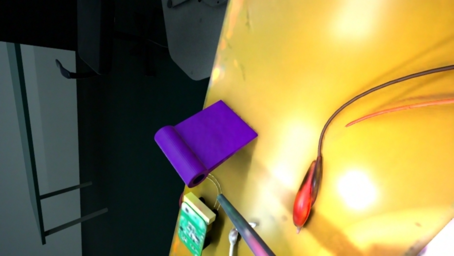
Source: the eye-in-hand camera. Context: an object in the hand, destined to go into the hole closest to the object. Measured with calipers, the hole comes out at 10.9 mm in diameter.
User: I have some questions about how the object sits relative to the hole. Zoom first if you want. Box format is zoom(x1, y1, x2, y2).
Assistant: zoom(170, 140, 270, 240)
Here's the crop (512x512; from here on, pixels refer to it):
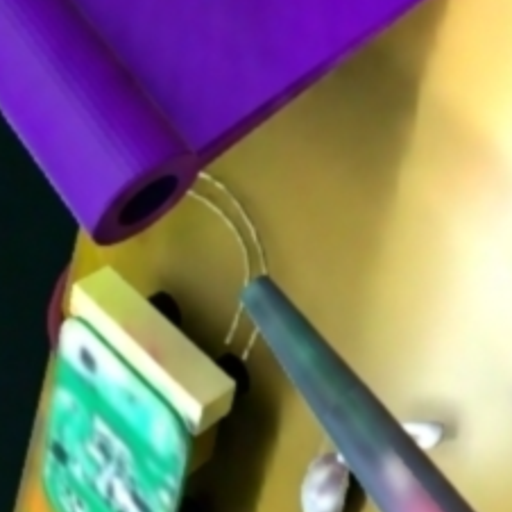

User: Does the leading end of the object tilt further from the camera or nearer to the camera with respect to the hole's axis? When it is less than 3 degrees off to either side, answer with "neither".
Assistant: Further

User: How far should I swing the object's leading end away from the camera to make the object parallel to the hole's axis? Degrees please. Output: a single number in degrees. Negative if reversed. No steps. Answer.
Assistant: -6

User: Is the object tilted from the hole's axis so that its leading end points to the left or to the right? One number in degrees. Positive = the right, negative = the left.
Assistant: 0

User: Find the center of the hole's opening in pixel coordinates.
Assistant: (148, 200)

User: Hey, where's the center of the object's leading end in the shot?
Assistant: (253, 287)

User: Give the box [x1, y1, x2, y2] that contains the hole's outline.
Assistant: [117, 174, 178, 226]

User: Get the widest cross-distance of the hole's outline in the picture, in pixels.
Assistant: 74

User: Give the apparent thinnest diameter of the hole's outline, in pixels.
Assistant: 25

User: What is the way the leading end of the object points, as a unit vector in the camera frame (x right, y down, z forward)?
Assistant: [-0.61, -0.59, 0.53]

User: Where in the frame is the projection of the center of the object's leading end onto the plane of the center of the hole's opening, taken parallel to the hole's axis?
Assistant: (170, 178)

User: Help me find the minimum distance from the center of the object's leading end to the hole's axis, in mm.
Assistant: 4.6
